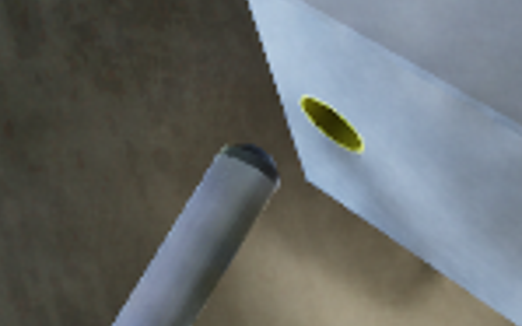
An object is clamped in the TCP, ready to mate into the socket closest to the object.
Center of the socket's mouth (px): (331, 124)
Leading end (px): (260, 149)
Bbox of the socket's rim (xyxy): [302, 98, 362, 150]

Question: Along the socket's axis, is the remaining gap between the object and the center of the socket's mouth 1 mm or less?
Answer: No
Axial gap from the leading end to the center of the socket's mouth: 8.0 mm
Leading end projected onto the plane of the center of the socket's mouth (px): (305, 101)
